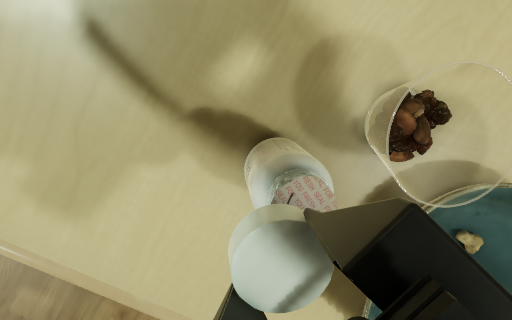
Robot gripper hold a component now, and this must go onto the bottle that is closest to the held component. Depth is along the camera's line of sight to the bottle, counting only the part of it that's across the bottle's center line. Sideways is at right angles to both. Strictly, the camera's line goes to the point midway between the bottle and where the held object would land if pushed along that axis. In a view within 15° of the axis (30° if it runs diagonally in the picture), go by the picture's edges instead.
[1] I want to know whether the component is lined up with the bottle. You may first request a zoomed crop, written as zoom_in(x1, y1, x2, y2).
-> zoom_in(130, 70, 380, 320)
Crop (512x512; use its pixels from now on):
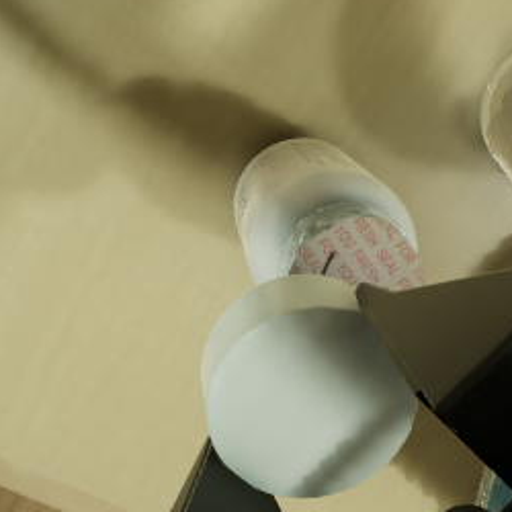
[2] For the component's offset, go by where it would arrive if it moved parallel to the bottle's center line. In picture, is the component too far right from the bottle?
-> No
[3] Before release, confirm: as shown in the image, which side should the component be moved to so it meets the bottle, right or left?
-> Right
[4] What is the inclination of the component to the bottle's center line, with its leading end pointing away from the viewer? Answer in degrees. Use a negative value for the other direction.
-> -1
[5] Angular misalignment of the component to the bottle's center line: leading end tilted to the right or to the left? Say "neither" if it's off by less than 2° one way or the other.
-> neither
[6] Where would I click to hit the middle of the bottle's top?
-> (358, 287)
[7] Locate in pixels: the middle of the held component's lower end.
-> (299, 365)
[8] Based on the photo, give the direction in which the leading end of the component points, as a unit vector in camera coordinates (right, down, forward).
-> [-0.12, -0.24, 0.96]
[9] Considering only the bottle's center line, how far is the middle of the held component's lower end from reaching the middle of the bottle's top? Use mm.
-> 22.7 mm
